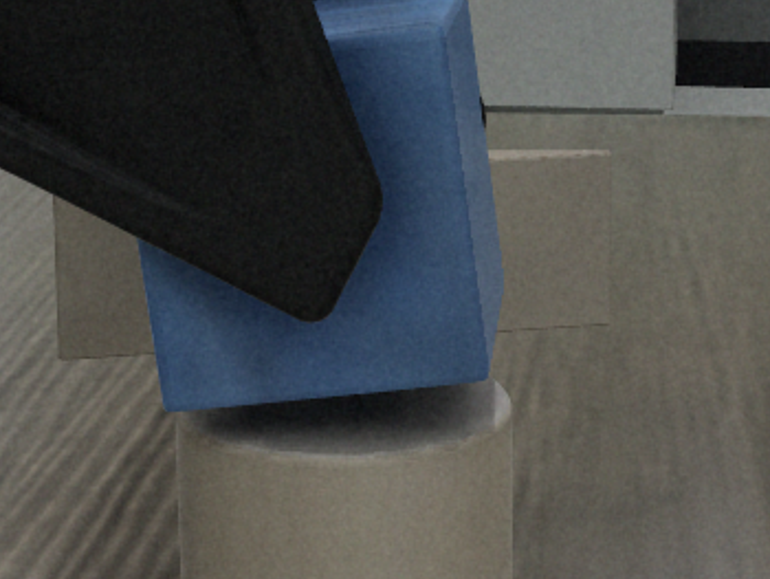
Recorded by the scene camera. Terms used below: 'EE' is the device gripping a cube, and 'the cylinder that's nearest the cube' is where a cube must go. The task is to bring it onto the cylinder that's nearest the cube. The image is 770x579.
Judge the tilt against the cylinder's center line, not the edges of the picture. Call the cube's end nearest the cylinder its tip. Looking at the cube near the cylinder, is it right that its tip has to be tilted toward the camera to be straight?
No
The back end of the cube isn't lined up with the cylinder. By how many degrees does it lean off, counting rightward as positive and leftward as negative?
-7°
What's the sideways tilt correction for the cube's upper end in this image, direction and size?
Right, 7°
